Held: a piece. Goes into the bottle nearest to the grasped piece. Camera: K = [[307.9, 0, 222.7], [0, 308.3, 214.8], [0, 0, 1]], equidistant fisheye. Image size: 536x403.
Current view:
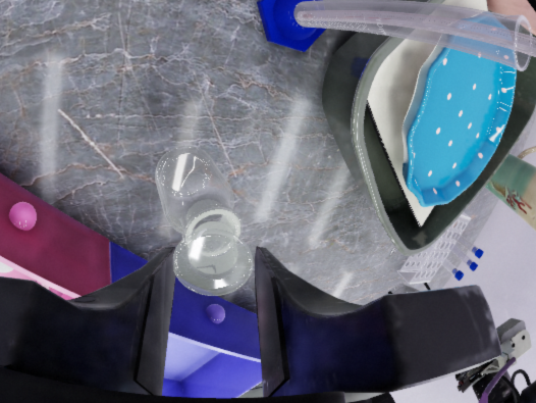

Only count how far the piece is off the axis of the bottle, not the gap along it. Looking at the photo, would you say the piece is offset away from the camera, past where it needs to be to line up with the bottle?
No
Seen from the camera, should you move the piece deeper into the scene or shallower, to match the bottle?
Deeper
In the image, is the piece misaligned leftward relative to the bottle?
Yes
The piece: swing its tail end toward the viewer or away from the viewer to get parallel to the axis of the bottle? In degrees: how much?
away, 12°
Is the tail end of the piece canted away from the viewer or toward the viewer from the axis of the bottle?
toward
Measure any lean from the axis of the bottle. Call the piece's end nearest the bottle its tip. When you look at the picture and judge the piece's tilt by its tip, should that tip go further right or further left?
The tip should go further left.
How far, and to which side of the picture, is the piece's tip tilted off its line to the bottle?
14° to the right
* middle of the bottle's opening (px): [213, 234]
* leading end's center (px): [213, 239]
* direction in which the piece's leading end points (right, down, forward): [-0.01, -0.46, 0.89]
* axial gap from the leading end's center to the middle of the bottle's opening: 5.6 mm
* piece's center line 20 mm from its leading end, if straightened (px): [225, 264]
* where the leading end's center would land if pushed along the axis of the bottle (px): [210, 233]
